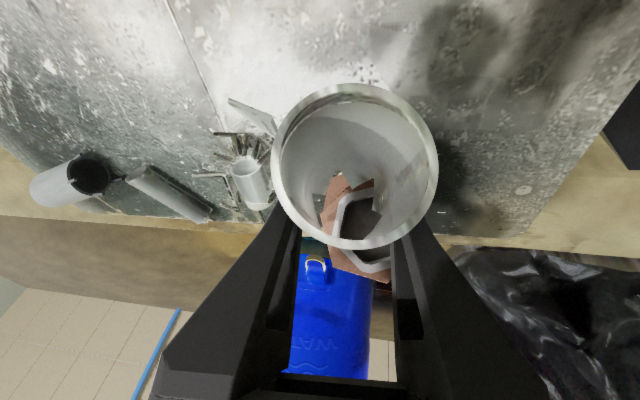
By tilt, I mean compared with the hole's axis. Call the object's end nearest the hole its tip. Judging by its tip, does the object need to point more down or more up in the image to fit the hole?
up
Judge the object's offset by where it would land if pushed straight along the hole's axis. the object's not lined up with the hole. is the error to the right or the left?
to the left
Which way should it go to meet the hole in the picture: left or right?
Right
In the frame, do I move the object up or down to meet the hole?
down
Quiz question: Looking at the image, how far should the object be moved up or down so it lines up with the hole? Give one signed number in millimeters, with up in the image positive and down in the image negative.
-7 mm
